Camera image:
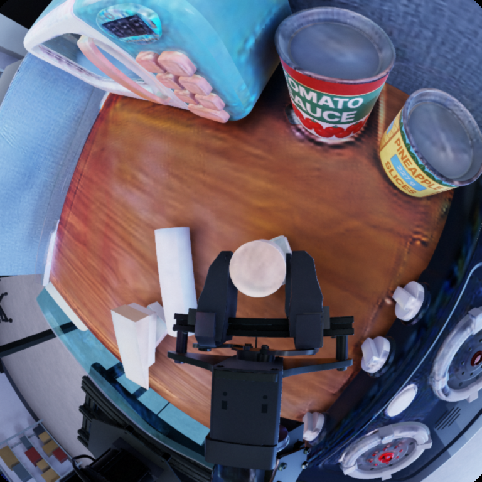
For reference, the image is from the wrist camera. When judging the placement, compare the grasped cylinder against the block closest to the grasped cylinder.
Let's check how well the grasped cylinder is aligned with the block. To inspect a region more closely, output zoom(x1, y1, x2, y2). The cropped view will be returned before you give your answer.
zoom(220, 200, 330, 310)
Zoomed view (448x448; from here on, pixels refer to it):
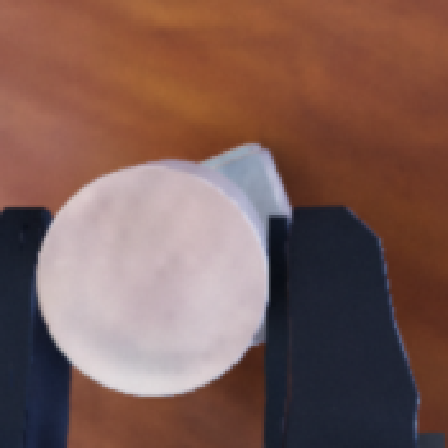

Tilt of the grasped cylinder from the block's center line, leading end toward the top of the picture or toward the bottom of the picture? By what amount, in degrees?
1 deg down

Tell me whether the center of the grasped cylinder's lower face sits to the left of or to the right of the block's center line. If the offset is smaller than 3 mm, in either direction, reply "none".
Left

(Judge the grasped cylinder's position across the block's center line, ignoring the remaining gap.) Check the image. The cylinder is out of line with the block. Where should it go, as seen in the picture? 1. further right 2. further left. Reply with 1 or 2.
1

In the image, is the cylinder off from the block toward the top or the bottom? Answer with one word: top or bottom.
top

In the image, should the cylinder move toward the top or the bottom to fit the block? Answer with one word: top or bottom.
bottom

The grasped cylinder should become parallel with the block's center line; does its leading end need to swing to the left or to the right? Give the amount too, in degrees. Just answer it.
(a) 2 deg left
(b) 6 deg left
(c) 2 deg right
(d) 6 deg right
d

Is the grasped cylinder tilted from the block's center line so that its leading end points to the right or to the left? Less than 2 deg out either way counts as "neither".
Left
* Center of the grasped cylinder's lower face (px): x=171, y=254
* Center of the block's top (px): x=202, y=268
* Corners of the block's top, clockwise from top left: x=82, y=216, x=259, y=146, x=325, y=320, x=146, y=382
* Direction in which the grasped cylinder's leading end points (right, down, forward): [0.18, -0.03, 0.98]
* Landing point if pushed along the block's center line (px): x=176, y=251
